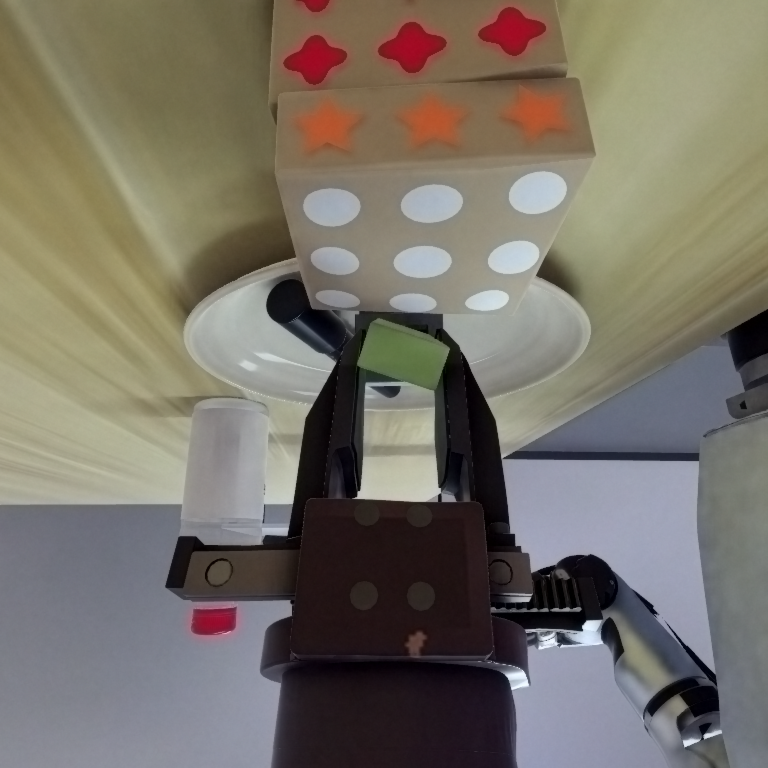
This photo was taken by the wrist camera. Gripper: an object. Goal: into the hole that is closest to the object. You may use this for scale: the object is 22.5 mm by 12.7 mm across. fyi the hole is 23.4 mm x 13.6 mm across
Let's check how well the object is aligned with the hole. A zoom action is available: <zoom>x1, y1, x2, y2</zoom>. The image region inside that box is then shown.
<zoom>300, 210, 480, 390</zoom>
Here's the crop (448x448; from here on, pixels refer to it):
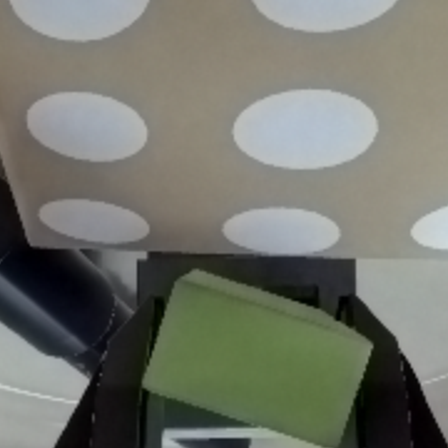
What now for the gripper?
Swing the object's tail end 12 degrees toward the top of the picture, pivoting on its leading end. Roll it 19 degrees anticlockwise, as seen from its tail end. Then guide it straight in.
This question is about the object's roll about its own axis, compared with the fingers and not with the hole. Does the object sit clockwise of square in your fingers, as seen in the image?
Yes
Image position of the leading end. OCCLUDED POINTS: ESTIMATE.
(247, 326)
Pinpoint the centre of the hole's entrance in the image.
(249, 326)
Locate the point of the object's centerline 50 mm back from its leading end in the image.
(253, 349)
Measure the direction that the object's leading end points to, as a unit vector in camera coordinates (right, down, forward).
[0.01, -0.14, 0.99]
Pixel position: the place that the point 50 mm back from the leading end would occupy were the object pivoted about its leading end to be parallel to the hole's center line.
(249, 266)
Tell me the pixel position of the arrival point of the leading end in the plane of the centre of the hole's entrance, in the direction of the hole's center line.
(247, 328)
